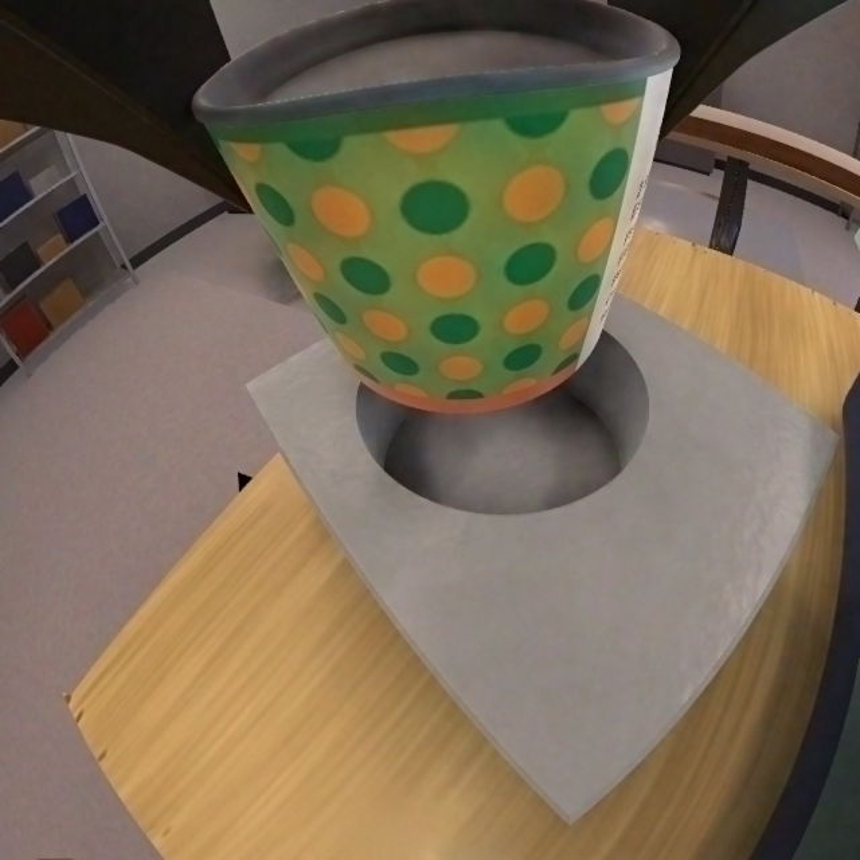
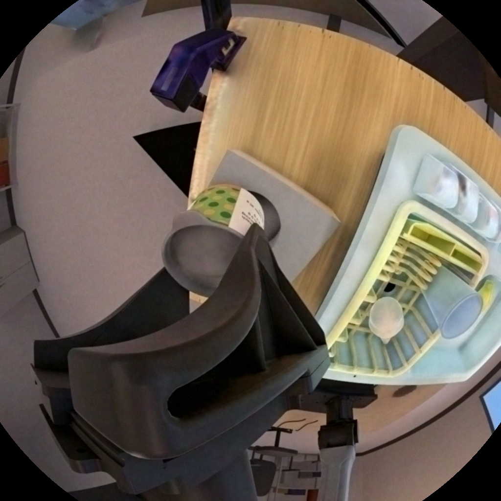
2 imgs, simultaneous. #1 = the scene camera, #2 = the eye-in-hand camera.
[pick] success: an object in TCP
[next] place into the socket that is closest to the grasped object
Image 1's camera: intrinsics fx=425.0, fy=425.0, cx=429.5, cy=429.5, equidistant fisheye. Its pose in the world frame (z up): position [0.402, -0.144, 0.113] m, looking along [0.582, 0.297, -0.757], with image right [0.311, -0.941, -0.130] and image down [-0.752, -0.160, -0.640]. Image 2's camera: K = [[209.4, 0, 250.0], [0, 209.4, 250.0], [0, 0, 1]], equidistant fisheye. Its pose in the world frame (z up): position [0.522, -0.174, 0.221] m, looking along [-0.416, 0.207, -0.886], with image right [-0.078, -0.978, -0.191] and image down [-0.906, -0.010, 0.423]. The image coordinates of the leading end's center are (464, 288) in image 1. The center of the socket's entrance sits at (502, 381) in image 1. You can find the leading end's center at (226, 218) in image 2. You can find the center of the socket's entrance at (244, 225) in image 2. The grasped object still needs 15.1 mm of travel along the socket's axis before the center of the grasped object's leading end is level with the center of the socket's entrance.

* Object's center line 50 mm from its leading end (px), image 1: (432, 57)
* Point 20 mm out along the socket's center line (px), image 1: (500, 302)
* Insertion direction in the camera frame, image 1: [0.13, 0.64, 0.76]
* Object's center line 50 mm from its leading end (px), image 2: (212, 260)
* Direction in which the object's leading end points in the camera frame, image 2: [0.10, -0.64, 0.76]
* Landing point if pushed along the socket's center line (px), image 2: (232, 213)
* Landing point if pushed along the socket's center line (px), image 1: (469, 343)
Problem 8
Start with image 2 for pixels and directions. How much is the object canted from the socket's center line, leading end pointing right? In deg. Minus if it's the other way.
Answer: -5
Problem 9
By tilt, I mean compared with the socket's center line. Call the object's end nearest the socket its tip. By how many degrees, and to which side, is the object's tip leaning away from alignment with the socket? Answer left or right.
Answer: 5 degrees, left
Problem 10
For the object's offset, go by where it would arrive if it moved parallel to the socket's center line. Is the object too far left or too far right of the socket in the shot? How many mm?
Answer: Left, 11.1 mm
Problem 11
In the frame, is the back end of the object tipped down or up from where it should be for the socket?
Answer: down
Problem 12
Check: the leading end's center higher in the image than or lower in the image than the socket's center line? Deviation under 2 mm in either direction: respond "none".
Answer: Higher
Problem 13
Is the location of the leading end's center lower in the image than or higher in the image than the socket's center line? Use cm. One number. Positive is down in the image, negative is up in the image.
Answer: -1.07
